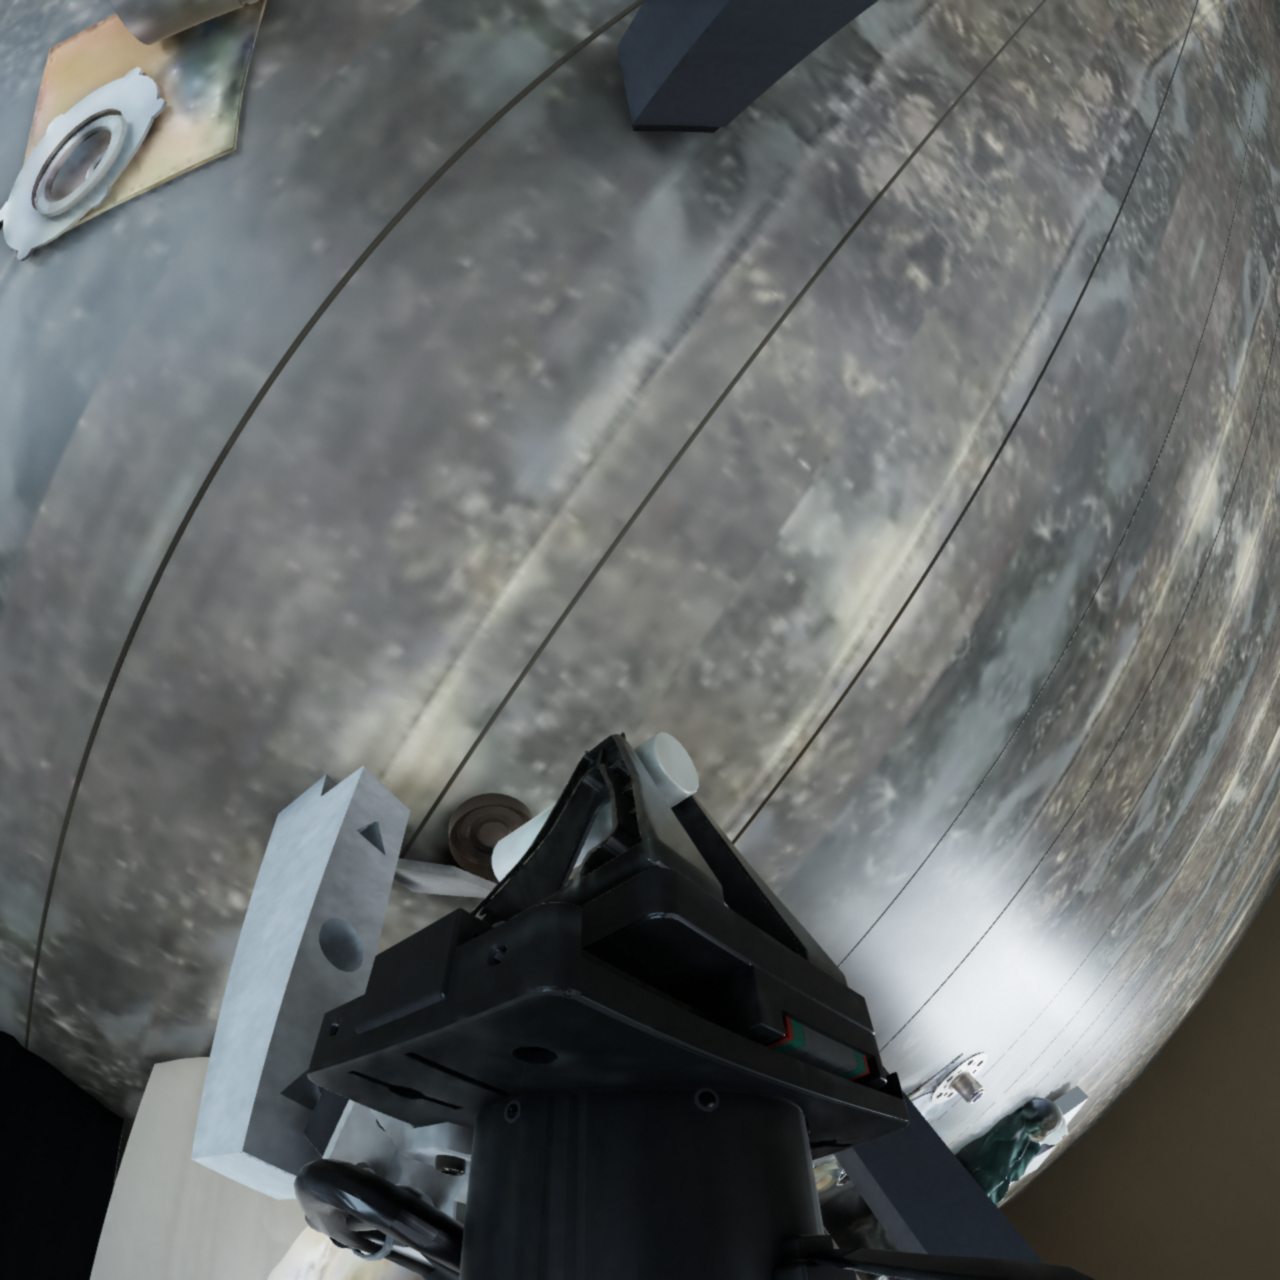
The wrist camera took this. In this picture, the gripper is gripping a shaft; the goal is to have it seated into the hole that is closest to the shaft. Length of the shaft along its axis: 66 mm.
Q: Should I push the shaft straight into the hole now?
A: Not yet. Tilt the shaft's tail end 12° farther from the camera, pivoting on its leading end. Move the shaft 5.0 mm up in the image and 3.3 mm closer to the camera. Then guide it straight in.
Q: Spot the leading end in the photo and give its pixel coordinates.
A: (514, 866)
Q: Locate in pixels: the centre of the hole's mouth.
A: (341, 944)
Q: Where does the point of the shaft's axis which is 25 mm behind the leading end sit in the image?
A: (570, 833)
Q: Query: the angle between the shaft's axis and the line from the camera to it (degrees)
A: 50
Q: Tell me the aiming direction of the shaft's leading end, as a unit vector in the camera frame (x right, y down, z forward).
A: [-0.75, 0.57, 0.33]
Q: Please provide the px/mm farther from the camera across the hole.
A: 1.8
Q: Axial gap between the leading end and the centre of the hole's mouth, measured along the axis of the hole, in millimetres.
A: 78.9 mm
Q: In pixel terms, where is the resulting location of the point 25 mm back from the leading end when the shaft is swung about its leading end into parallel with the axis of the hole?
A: (578, 829)
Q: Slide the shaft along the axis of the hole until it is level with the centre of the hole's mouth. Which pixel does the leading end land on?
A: (354, 953)
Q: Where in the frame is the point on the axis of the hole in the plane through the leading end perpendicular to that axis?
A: (501, 855)
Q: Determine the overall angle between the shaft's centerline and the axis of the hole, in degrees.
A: 12
